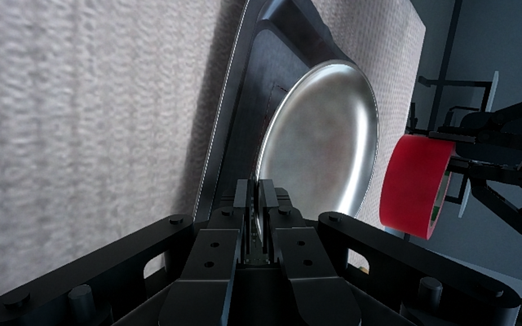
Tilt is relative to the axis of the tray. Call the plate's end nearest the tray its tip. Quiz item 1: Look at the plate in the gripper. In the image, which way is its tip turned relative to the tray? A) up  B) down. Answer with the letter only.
A
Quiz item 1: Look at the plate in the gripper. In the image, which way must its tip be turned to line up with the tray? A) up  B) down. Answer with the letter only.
B
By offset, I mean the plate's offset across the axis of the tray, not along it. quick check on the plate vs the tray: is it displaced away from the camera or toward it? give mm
toward the camera, 13.3 mm
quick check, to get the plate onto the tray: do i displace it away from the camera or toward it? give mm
away from the camera, 13.3 mm
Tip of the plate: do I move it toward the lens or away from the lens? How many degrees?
Toward the lens, 7°
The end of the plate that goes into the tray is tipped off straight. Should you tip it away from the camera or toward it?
toward
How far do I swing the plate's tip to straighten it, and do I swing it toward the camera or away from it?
7°, toward the camera
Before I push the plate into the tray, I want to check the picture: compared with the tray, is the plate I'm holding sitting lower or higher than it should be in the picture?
higher
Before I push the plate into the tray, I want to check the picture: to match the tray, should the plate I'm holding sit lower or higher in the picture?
lower
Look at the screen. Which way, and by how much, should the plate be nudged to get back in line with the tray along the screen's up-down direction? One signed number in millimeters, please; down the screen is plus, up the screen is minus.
+25.3 mm
